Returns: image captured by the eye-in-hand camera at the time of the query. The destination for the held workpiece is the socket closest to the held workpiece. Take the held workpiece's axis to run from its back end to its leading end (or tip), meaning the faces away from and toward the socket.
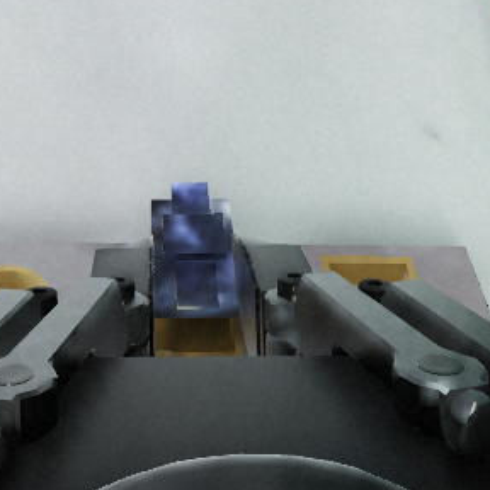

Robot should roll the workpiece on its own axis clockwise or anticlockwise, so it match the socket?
clockwise

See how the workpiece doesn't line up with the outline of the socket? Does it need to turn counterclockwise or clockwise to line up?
clockwise

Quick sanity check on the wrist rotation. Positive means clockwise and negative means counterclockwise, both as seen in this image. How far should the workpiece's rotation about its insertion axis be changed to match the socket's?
2°

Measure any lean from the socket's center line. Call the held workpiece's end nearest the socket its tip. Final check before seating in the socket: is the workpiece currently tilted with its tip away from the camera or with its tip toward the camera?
It is tilted with its tip 6° away from the camera.

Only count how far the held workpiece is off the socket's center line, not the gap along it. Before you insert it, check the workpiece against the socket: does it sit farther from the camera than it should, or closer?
Closer

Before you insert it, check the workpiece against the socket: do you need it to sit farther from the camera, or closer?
Farther

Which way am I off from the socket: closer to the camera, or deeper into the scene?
Closer to the camera.
